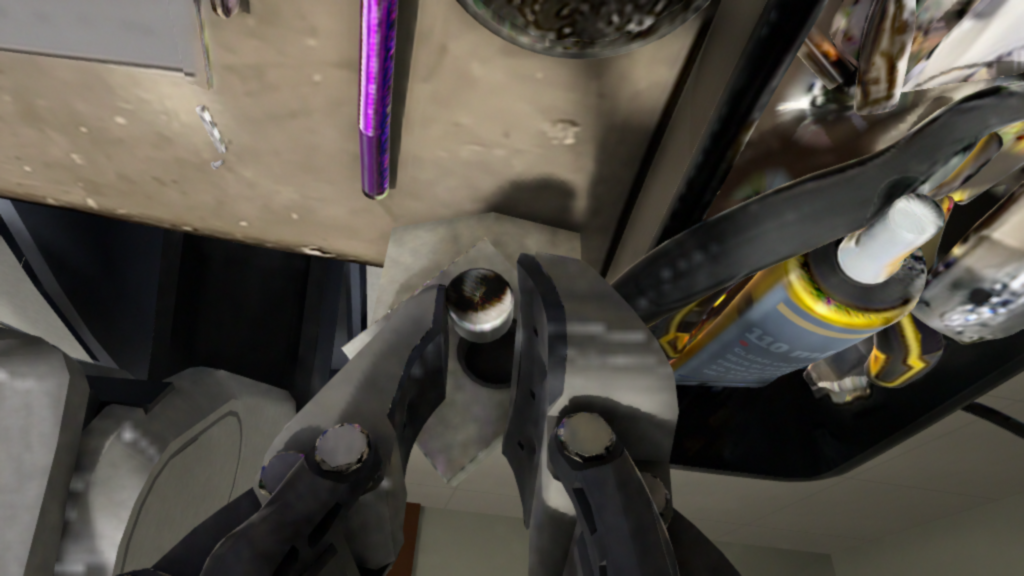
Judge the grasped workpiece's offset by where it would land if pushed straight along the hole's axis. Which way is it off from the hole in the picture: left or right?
Left

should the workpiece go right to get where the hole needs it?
yes

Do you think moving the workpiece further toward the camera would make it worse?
No

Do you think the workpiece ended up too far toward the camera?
No

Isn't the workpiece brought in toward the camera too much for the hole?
No

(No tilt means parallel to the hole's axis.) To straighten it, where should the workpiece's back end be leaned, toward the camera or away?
It should be leaned away from the camera.

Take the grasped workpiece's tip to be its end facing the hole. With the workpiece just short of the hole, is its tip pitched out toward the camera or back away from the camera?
Back away from the camera

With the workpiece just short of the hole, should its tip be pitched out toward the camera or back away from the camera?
Out toward the camera
